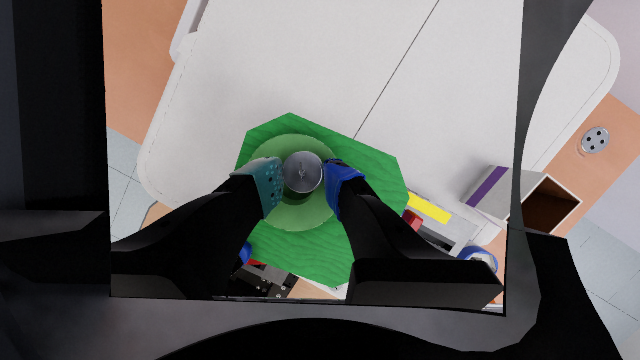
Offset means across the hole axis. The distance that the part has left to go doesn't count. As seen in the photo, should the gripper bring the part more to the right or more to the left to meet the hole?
It should bring it more to the left.
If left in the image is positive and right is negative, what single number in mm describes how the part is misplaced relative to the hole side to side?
-7.9 mm
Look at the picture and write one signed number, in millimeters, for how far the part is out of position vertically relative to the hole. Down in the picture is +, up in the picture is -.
-10.7 mm
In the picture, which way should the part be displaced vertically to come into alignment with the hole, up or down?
Down
